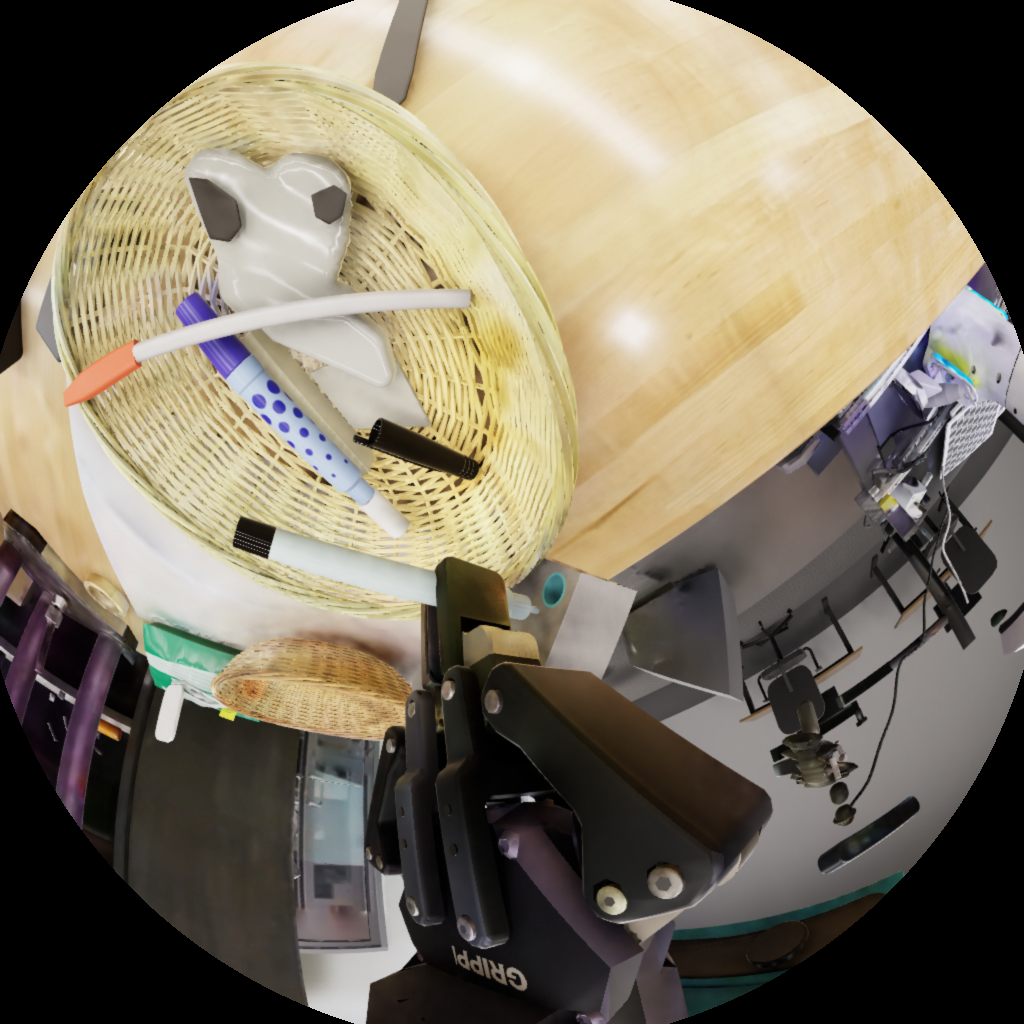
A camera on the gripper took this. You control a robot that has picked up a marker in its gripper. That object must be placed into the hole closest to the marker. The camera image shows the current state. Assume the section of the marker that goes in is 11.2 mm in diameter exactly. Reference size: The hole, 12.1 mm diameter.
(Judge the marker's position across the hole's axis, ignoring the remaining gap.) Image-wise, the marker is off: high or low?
Low

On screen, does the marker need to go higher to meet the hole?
Yes

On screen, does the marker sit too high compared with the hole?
No

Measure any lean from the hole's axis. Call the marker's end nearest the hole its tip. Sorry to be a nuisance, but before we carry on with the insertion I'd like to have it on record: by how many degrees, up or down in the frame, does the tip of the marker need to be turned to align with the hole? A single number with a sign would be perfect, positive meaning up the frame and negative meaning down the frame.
-2°

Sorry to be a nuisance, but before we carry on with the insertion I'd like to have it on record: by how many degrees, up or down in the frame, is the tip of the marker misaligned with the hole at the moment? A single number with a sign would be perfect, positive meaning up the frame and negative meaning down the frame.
+2°

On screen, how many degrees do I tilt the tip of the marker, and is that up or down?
2°, down

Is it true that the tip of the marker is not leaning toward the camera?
Yes

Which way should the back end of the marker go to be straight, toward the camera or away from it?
Away from the camera, by 7°.

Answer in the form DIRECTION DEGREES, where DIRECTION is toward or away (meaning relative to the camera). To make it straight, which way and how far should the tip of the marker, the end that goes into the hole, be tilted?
toward 7
